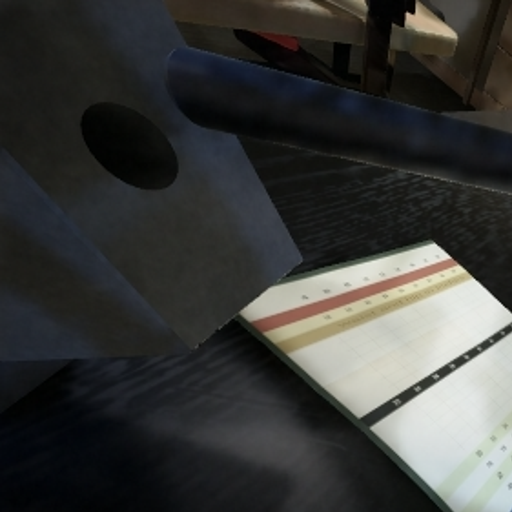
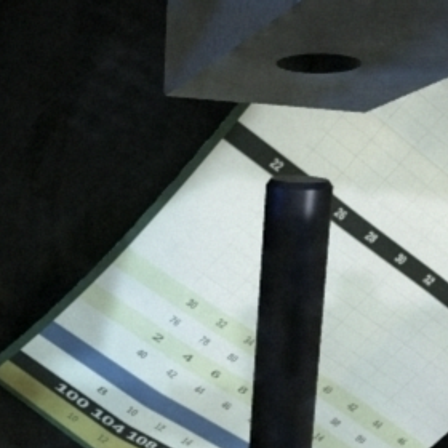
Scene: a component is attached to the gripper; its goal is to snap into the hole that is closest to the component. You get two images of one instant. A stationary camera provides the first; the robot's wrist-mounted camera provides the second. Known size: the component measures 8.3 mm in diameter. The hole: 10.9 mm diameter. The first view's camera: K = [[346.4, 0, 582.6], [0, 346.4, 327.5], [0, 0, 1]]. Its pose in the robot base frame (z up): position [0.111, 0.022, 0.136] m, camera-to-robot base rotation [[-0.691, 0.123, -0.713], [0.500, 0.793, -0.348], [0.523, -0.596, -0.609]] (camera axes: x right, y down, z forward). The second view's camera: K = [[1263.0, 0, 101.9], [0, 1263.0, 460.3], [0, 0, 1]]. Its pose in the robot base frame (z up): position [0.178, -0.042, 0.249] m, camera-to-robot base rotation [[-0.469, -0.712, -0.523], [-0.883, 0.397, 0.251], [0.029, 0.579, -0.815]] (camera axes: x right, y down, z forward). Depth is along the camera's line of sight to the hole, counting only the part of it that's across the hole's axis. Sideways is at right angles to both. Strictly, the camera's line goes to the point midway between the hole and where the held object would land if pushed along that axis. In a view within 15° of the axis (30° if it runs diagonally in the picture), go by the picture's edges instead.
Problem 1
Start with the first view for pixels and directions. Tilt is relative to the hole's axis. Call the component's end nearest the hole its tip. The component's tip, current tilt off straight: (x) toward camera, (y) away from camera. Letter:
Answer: x
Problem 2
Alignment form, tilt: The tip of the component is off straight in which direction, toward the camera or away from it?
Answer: The tip is off straight by 6° toward the camera.
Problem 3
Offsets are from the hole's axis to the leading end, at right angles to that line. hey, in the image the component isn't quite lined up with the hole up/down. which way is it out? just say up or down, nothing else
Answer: up
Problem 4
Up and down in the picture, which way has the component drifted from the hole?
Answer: Up
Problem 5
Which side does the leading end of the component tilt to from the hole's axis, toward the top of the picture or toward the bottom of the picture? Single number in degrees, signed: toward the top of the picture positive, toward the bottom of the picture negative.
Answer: 14
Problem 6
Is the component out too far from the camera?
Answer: No
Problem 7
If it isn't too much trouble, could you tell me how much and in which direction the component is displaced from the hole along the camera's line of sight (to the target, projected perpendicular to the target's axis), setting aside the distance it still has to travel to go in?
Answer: 5.5 mm toward the camera
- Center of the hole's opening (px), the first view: (134, 148)
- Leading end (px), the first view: (190, 87)
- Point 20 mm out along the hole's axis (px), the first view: (283, 147)
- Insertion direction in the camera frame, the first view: [-1.00, 0.04, -0.05]
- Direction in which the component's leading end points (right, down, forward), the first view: [-0.96, -0.12, -0.27]
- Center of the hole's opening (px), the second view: (318, 63)
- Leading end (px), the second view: (300, 178)
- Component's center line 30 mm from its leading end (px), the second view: (283, 412)
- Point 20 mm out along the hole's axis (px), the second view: (310, 221)
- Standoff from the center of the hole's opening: 15.8 mm
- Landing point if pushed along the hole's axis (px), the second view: (306, 47)
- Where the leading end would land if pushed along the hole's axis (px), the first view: (47, 87)
